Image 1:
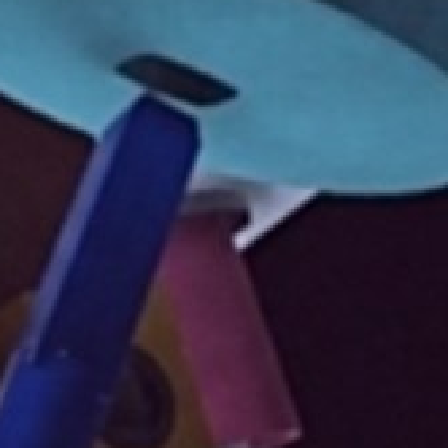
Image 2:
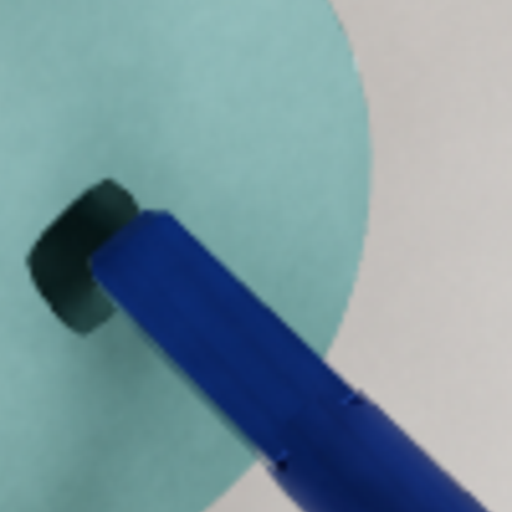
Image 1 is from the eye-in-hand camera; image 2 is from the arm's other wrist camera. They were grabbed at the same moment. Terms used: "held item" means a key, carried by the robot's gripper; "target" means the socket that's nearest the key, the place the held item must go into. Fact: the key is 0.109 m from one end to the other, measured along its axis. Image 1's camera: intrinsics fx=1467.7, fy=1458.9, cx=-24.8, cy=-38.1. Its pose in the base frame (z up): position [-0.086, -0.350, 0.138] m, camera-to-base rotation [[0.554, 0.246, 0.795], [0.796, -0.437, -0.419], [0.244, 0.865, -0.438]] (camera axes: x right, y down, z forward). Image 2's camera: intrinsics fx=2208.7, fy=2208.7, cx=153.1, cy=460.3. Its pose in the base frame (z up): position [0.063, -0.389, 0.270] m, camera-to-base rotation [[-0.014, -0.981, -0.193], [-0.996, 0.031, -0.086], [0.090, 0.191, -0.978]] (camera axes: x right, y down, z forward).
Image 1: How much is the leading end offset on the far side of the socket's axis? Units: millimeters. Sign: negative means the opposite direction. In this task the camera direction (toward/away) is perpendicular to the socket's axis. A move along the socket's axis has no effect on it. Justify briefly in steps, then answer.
Image 1: leading end at [160, 113], socket at [175, 81]
Image 2: leading end at [131, 253], socket at [95, 257]
Let g be the gap along the axis, d the offset away from image 1's camera, and s the offset to the right in image 1
s ≈ -0.5 mm
In image 1 it looks 3.5 mm out along the axis: 0.95 g + 0.31 d = 3.5
In image 2 it looks -1.7 mm across the axis (down is positive): -1.0 d - 0.03 s = -1.7
Solving: g = 3.1 mm, d = 1.7 mm
Answer: +1.7
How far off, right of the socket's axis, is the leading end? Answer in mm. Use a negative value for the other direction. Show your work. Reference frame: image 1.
Leading end at [160, 113], socket at [175, 81]
Gap along the axis ≈ 3.2 mm
Pushed straight in, it lands at [169, 84]
Its miss has a component of 5.3 px left
Scale that way ≈ 10.12 px/mm
Offset = 5.3 / 10.12 = 0.5 mm
Answer: -0.5
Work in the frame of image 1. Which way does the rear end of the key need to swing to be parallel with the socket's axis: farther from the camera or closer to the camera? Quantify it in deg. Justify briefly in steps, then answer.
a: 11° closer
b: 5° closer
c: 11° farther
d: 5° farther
If it were straight, the key would be seen about 73° from end-on
It's seen about 62° from end-on
Its rear end leans 73 - 62 = 11° closer to the camera, so its leading end points farther from the camera
Answer: c
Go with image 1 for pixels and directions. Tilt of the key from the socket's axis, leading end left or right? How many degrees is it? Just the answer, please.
3° right
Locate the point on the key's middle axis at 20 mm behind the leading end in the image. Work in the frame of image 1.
[93, 291]
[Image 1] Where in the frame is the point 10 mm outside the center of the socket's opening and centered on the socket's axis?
[147, 174]
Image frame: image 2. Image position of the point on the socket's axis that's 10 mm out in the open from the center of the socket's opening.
[165, 296]
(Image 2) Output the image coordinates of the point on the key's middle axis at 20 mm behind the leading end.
[262, 383]
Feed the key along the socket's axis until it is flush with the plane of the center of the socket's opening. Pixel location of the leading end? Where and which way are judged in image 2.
[110, 241]
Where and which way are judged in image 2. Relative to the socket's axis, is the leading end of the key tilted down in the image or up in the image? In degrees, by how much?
11° up
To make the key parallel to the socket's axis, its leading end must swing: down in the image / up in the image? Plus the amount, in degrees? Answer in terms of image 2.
11° down
